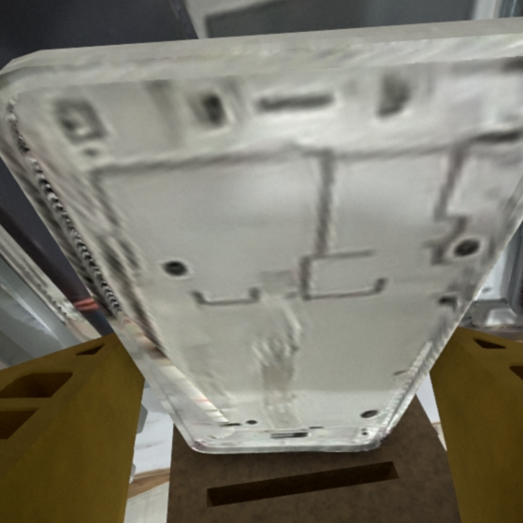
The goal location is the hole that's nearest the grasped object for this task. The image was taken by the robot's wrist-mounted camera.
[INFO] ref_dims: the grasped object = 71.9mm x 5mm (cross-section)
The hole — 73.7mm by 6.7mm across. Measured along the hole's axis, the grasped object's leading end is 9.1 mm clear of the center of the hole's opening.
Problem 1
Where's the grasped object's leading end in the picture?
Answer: (285, 445)
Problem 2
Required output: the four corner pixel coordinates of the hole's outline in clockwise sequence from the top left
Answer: (206, 488), (392, 461), (399, 478), (206, 507)
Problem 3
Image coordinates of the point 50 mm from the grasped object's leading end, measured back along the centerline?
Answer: (284, 393)
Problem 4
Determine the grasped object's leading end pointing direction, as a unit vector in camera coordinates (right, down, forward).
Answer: [0.06, 0.65, 0.76]
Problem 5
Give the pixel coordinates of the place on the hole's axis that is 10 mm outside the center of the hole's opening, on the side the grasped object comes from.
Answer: (302, 471)
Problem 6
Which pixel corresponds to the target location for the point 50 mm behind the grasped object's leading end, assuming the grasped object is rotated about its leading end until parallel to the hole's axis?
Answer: (282, 361)
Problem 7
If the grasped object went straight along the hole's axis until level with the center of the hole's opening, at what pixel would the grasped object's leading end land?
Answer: (286, 457)
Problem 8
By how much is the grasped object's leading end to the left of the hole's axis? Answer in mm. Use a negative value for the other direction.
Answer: 6.1
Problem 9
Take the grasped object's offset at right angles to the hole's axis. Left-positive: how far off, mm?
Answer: 6.1 mm
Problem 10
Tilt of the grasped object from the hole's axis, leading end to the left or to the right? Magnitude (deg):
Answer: Left, 1°
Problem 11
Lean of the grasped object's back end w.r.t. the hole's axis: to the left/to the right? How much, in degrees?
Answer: Right, 1°
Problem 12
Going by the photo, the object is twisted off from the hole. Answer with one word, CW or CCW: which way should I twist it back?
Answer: CCW
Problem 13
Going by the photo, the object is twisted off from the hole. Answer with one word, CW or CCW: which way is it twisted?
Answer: CW
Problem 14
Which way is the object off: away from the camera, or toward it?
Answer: away
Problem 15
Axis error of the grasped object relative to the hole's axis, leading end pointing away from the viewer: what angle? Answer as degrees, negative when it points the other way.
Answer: 12
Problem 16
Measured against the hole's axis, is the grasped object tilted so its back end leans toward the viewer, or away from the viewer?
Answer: Toward
